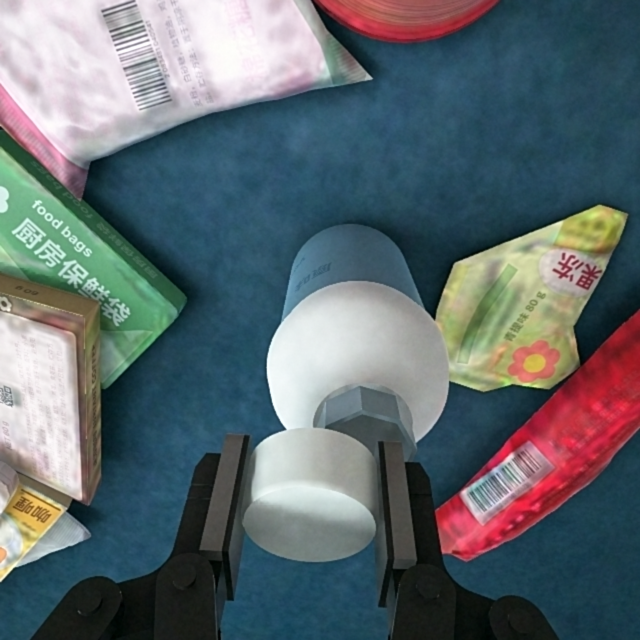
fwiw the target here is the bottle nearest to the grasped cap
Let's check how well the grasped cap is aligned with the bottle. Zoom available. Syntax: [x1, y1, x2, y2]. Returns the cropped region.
[130, 330, 440, 640]
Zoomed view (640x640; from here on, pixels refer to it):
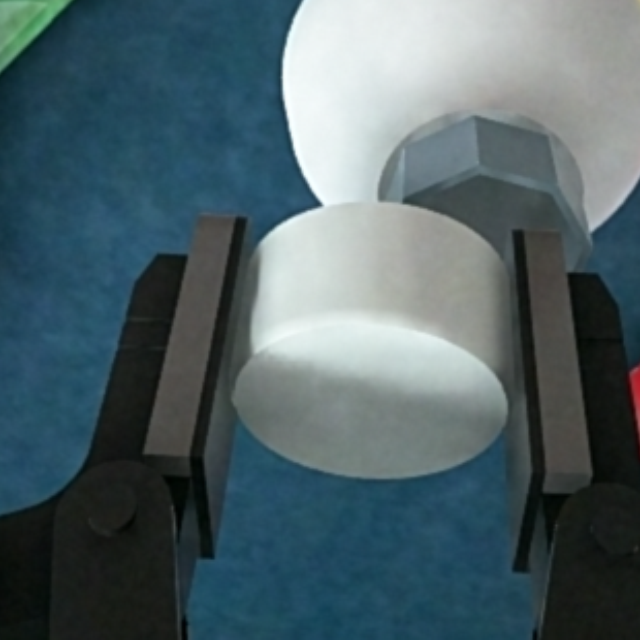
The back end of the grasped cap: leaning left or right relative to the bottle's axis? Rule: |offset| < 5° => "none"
none
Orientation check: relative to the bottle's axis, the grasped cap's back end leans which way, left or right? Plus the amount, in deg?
2.3° left
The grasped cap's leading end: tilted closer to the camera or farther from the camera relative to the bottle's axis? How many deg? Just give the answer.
14.6° closer
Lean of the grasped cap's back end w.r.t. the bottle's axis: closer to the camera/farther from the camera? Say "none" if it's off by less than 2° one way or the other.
Farther
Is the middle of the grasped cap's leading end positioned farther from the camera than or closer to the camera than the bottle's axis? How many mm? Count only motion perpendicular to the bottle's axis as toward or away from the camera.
1.4 mm closer
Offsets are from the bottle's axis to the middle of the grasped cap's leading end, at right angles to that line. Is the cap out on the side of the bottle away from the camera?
No
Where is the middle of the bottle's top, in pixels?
(485, 255)
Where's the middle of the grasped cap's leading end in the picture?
(378, 290)
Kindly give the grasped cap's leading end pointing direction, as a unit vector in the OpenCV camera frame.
[0.05, -0.61, 0.79]
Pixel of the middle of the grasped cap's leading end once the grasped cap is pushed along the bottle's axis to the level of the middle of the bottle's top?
(379, 249)
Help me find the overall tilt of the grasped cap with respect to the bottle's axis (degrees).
14.8
